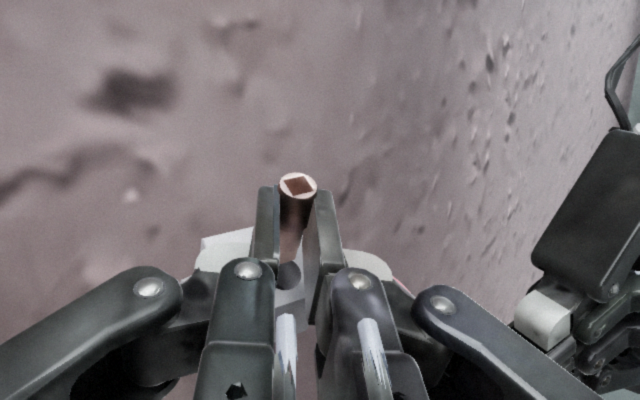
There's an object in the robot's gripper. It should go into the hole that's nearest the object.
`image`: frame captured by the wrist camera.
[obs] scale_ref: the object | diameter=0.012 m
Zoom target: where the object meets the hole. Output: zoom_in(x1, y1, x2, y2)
zoom_in(180, 170, 370, 360)
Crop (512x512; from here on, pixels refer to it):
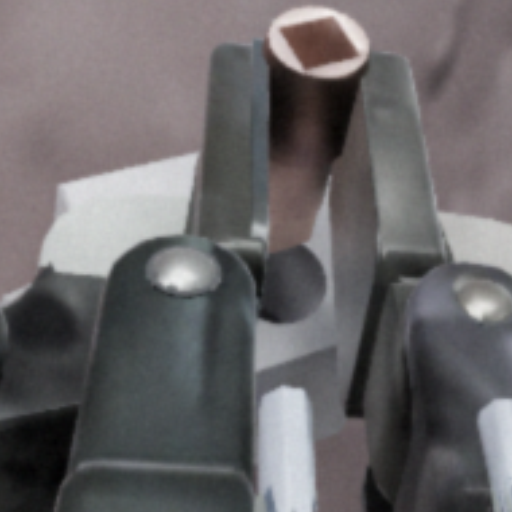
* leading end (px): (279, 230)
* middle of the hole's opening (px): (278, 278)
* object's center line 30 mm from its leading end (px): (313, 66)
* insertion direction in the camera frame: [-0.27, 0.62, 0.74]
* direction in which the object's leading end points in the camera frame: [-0.19, 0.70, 0.69]
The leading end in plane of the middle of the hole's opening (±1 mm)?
no
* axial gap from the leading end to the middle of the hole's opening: 7 mm
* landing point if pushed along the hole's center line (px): (268, 259)
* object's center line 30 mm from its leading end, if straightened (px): (336, 88)
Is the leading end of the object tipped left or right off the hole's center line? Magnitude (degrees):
right, 6.2°
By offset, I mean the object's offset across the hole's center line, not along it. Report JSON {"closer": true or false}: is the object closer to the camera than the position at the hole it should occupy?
{"closer": false}
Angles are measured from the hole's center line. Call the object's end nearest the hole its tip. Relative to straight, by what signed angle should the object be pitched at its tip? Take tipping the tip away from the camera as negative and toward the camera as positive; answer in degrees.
-3.5°
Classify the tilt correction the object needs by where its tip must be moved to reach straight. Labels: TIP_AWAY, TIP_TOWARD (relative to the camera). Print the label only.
TIP_AWAY
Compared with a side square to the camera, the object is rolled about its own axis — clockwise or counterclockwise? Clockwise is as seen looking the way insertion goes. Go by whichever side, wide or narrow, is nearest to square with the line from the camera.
counterclockwise
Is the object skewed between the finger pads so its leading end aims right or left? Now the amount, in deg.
right, 0.1°
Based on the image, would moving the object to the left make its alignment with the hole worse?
Yes
